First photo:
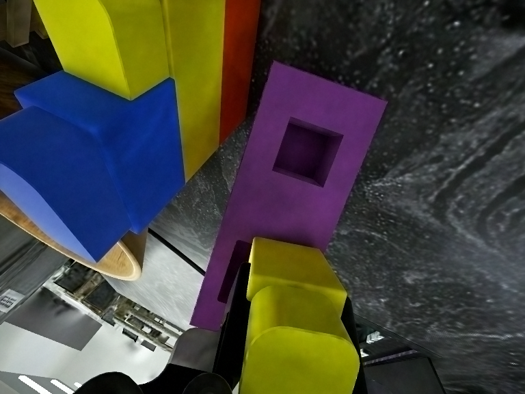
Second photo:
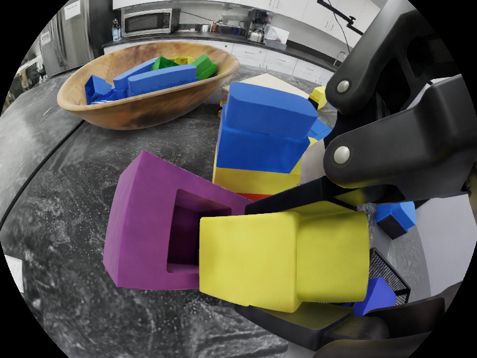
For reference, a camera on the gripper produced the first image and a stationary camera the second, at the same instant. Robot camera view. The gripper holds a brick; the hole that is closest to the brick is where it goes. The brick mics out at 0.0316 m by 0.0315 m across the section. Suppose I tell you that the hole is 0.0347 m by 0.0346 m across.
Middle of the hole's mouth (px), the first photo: (259, 281)
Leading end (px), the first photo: (280, 274)
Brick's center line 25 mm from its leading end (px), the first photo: (285, 305)
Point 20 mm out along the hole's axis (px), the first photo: (258, 306)
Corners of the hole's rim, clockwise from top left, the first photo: (237, 239), (305, 261), (281, 321), (216, 300)
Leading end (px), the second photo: (224, 253)
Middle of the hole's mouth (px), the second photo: (204, 235)
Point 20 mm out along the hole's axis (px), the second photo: (239, 236)
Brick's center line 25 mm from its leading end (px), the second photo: (275, 257)
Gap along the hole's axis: 5 mm
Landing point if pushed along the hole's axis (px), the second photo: (217, 252)
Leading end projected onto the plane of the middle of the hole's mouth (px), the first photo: (279, 269)

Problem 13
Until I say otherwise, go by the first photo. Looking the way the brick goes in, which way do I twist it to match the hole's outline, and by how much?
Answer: Clockwise, 7°

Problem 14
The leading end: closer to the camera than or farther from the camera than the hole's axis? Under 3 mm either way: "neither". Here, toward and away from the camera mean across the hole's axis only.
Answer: Closer

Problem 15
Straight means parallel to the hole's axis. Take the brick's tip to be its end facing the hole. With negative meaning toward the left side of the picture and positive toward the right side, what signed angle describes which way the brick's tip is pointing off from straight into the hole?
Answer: -2°

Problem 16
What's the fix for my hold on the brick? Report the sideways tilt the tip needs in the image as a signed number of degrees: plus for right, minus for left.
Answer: 2°

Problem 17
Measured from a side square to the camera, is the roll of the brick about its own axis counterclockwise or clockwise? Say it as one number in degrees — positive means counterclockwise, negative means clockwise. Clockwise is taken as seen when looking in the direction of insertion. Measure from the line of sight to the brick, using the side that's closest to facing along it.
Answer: -22

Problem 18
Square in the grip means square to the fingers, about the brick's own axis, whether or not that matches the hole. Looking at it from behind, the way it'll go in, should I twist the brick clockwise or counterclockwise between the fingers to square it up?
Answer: clockwise

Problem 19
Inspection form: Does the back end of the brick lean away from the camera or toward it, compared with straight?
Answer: The back end leans 2° toward the camera.

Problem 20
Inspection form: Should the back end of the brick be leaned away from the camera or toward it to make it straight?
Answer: The back end should be leaned 2° away from the camera.

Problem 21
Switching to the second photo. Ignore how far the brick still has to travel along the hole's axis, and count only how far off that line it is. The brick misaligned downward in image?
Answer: Yes

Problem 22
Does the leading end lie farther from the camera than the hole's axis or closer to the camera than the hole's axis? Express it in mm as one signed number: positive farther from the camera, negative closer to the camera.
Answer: 9
